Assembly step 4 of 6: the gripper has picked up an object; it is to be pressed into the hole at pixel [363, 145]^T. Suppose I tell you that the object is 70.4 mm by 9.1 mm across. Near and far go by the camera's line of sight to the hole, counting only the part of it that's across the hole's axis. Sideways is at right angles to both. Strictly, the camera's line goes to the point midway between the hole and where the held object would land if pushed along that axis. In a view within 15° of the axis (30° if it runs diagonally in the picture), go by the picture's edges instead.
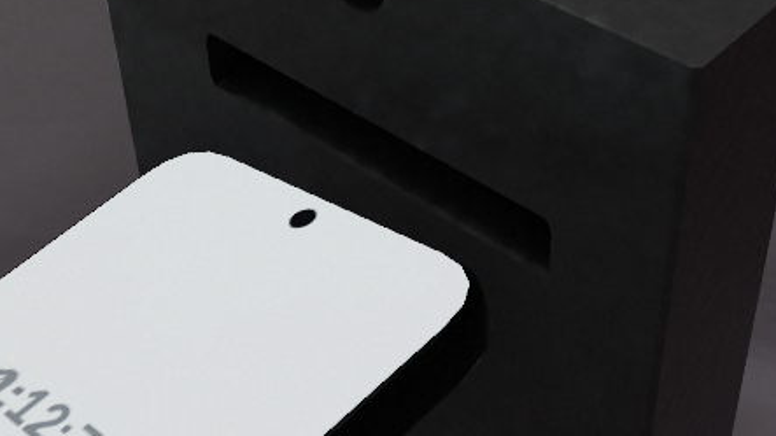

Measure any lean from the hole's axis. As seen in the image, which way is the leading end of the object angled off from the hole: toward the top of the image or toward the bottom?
top
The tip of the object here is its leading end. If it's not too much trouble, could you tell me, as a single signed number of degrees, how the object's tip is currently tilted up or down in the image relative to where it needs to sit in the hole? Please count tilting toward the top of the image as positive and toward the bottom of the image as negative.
+1.9°
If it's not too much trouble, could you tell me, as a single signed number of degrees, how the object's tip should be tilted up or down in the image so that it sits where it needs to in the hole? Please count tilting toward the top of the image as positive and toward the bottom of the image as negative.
-1.9°
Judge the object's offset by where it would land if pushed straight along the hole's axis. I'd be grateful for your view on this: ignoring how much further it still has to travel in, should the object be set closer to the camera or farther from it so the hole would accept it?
farther
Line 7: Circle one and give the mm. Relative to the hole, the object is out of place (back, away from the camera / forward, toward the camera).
Forward, toward the camera, 8.9 mm
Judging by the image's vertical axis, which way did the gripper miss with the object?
Down
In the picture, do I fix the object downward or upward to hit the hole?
Fix it upward in the picture.
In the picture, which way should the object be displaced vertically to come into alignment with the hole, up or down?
Up
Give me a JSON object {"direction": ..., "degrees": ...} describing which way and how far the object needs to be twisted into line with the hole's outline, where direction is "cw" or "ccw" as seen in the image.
{"direction": "cw", "degrees": 13.7}
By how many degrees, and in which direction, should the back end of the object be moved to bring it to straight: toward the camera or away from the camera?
6.2°, toward the camera
